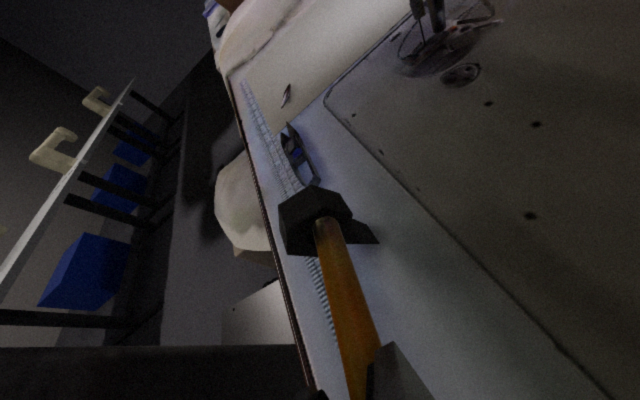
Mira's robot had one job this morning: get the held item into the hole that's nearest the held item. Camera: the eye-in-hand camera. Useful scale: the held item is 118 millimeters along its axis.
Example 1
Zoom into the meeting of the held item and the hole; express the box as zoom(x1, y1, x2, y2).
zoom(260, 150, 420, 310)
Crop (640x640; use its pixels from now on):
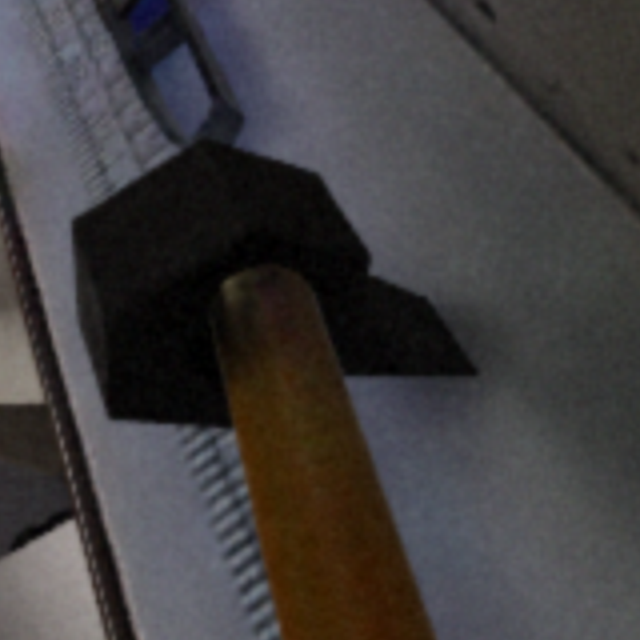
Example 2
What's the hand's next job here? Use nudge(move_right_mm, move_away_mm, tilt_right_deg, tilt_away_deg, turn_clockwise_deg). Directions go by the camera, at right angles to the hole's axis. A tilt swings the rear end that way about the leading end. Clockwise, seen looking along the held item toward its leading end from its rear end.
nudge(-4.1, 11.2, 7, 15, 0)
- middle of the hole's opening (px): (240, 341)
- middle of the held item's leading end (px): (260, 301)
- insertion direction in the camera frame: [-0.35, -0.65, 0.67]
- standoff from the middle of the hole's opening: 4 mm
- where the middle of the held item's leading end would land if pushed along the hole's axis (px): (246, 275)
